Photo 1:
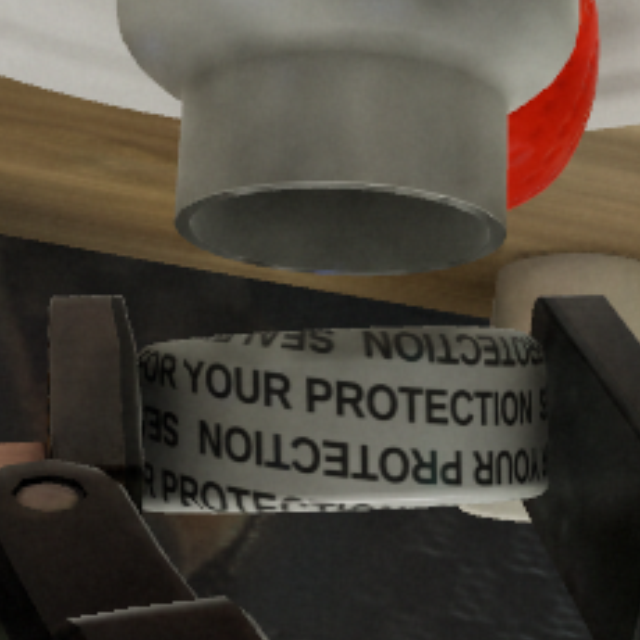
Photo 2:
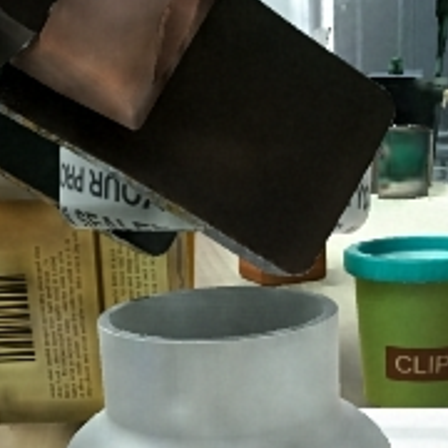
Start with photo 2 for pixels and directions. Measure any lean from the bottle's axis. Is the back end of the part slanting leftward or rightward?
It slants rightward.

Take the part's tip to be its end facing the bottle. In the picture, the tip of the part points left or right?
left

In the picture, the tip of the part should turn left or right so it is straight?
right

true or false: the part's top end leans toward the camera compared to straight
false

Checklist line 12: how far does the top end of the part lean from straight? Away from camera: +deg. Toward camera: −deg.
9°
